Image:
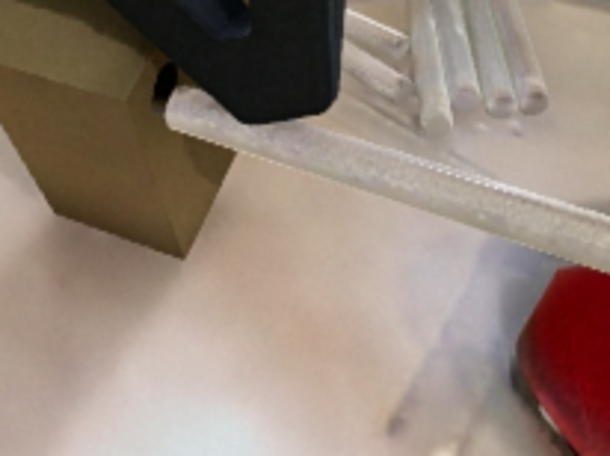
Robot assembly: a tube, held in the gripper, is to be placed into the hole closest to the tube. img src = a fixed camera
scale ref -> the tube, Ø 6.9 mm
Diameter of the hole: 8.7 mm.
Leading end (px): (173, 105)
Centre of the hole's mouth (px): (164, 88)
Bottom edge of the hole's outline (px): (157, 115)
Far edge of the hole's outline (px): (174, 91)
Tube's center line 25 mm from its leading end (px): (329, 155)
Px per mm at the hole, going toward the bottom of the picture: 6.4
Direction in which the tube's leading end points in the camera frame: [-0.87, -0.32, 0.38]
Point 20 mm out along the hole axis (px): (285, 122)
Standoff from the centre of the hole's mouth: 2.8 mm
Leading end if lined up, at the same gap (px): (181, 93)
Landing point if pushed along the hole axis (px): (157, 100)
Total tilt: 1.5 degrees
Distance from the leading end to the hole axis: 2.6 mm
